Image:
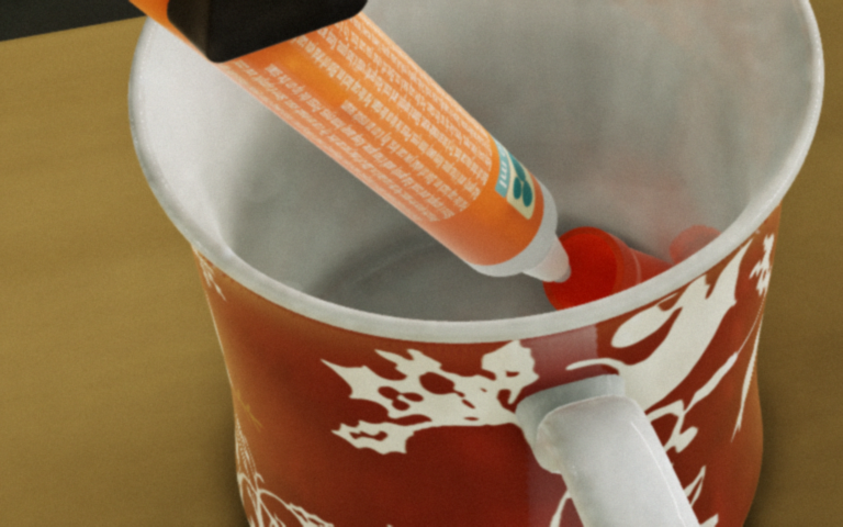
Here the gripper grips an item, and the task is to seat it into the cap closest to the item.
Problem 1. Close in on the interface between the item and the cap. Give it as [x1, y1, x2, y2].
[400, 180, 650, 430]
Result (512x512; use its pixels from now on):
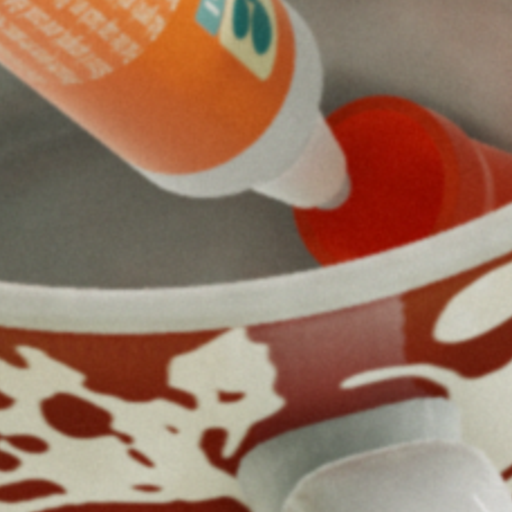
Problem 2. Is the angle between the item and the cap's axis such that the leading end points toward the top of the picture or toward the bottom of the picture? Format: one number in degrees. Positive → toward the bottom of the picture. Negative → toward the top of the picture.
11
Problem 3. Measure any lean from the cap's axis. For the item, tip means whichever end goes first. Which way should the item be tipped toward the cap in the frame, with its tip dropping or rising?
rising
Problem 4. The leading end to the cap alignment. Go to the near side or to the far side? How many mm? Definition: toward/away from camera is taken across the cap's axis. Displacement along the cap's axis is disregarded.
2.9 mm to the near side
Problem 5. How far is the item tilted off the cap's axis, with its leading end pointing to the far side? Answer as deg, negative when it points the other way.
6
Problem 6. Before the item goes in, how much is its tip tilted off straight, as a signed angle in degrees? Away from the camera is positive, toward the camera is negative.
+6°
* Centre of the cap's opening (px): [373, 188]
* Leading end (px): [332, 190]
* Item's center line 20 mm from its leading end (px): [241, 112]
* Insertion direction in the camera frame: [0.57, 0.14, 0.81]
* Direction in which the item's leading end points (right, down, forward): [0.42, 0.30, 0.86]
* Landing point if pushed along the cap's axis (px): [340, 193]
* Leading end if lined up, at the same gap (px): [366, 186]
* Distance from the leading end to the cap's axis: 3.0 mm
